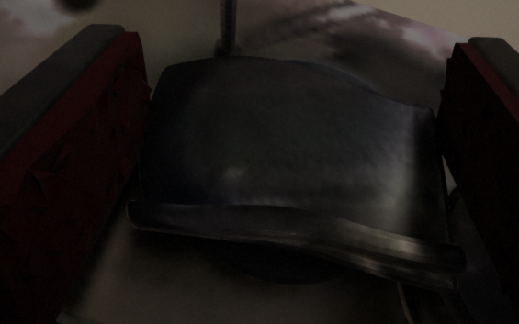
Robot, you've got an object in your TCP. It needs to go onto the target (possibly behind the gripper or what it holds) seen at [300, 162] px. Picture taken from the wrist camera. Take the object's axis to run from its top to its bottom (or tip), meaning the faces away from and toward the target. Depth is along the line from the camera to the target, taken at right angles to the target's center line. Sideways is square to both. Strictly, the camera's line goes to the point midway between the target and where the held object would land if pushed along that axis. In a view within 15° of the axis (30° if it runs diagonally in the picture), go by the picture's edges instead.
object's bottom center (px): [299, 156]
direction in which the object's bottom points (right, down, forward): [-0.03, 0.43, 0.90]
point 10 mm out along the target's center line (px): [309, 146]
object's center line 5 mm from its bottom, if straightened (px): [304, 148]
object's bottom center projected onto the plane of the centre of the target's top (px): [296, 163]

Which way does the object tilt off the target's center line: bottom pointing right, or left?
right

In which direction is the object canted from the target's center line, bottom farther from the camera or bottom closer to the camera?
closer

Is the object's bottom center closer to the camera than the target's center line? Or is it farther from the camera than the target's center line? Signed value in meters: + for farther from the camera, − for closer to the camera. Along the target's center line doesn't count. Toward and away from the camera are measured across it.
-0.0005

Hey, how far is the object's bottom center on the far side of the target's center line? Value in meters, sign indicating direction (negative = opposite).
-0.0005

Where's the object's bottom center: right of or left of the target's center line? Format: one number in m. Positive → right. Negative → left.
-0.0006
